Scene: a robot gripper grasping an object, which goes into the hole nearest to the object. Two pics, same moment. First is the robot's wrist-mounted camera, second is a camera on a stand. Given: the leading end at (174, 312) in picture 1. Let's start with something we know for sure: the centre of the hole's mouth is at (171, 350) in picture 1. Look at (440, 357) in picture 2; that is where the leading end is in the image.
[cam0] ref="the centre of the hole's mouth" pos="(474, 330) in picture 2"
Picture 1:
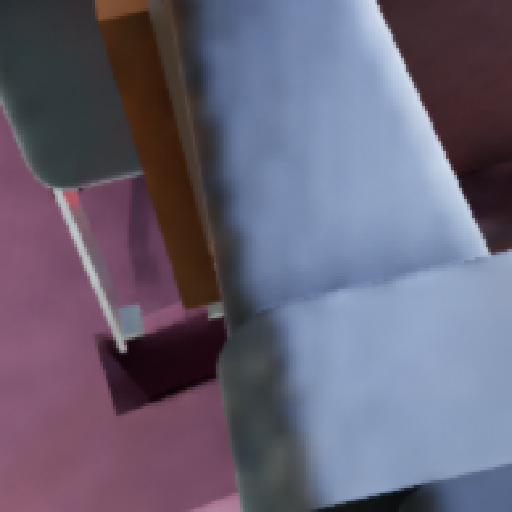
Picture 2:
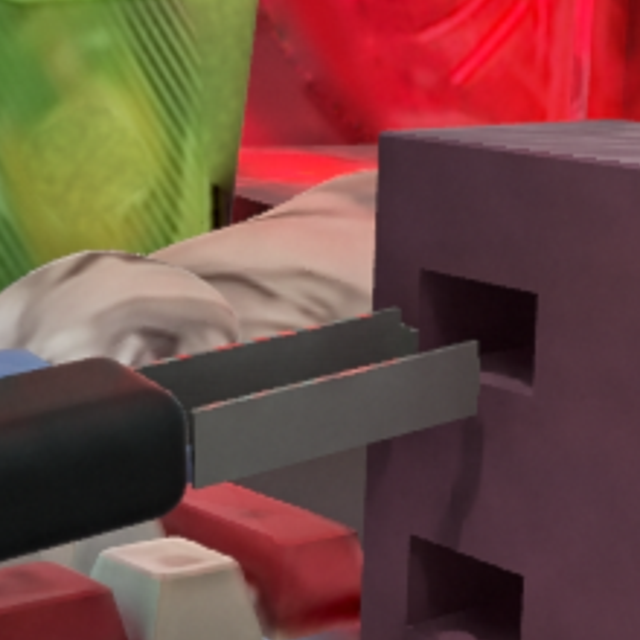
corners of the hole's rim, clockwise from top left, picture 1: (93, 335), (225, 284), (251, 364), (117, 416)
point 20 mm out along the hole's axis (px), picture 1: (104, 264)
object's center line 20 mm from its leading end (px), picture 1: (131, 189)
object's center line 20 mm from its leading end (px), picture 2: (232, 408)
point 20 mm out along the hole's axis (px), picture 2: (289, 359)
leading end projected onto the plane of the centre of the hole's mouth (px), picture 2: (459, 354)
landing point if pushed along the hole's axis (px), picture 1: (181, 321)

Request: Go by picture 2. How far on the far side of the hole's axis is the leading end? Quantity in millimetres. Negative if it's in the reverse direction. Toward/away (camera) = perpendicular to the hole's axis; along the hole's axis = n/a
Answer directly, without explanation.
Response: 2.2

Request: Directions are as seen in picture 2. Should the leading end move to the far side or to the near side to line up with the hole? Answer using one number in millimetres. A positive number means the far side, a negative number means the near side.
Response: -2.2

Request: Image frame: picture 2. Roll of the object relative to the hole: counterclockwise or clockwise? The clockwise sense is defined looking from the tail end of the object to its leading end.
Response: clockwise

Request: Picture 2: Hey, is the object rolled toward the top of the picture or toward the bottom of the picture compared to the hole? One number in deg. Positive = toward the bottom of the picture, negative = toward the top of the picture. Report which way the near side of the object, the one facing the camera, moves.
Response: 5

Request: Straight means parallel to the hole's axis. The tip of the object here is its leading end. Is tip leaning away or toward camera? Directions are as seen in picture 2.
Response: toward

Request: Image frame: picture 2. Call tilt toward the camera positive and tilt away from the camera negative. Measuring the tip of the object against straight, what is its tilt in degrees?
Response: +9°

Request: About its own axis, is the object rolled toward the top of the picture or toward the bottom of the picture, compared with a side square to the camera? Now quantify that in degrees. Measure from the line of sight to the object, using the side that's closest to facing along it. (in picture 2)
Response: down, 25°

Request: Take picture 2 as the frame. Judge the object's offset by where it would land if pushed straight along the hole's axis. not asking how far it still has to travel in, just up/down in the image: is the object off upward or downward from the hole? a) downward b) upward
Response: a

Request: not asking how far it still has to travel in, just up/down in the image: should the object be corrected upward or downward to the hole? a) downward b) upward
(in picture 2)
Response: b
